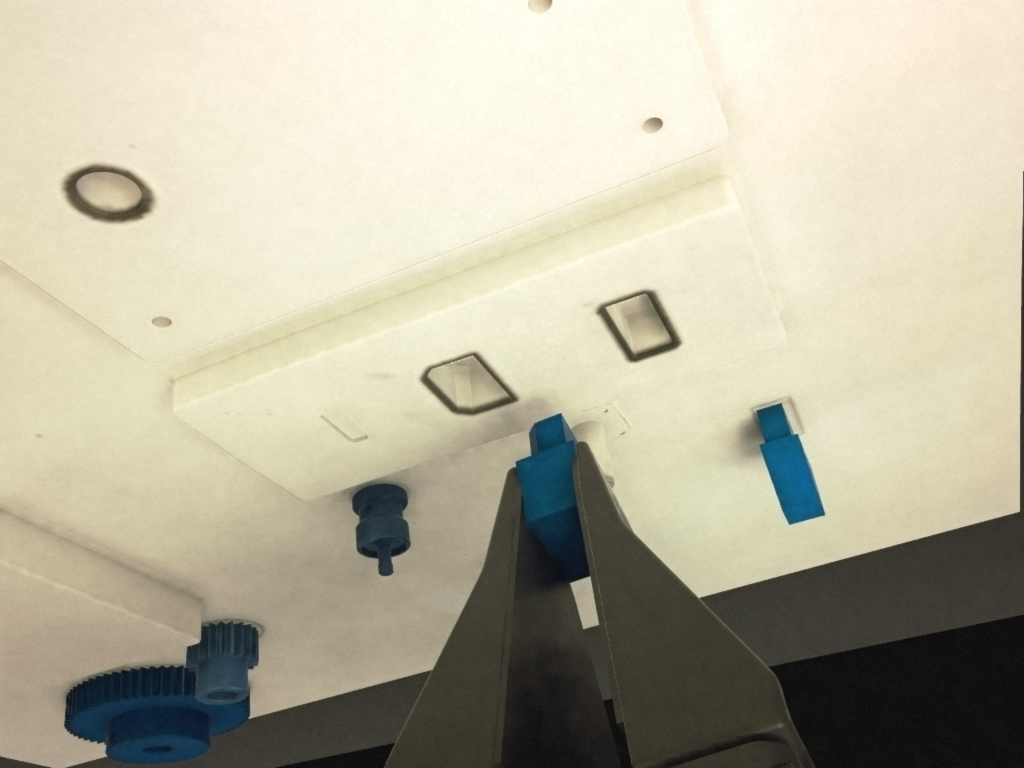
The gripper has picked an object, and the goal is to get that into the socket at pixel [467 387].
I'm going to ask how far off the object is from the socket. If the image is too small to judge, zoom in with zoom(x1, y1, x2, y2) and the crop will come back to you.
zoom(340, 250, 730, 640)
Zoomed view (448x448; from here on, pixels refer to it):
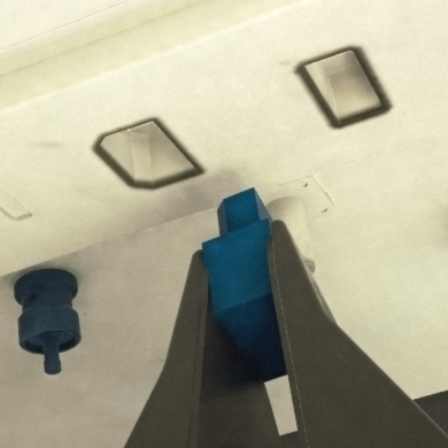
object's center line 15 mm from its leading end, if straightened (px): (264, 299)
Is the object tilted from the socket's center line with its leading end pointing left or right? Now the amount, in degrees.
1° right
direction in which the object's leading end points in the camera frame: [-0.09, -0.67, 0.74]
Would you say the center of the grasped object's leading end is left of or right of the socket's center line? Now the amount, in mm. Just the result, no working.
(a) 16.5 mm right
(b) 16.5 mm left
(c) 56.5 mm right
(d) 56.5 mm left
a
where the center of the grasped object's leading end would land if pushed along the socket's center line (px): (240, 167)
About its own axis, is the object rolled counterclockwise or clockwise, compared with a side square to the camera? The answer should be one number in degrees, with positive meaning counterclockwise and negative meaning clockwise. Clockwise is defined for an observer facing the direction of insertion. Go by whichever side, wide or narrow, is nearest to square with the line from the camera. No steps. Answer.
15
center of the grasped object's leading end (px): (250, 224)
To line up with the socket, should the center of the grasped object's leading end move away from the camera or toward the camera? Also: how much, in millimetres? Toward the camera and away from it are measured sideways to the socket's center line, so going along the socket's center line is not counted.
8.4 mm toward
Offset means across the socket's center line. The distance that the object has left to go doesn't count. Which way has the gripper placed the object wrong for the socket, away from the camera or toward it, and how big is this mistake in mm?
Away from the camera, 8.4 mm.
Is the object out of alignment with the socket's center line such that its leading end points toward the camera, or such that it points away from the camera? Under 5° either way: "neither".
away
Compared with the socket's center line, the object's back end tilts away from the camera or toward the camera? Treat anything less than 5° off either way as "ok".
toward
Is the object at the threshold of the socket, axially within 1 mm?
no
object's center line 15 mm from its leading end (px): (261, 287)
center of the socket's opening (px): (146, 157)
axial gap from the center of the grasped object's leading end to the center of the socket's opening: 12.0 mm
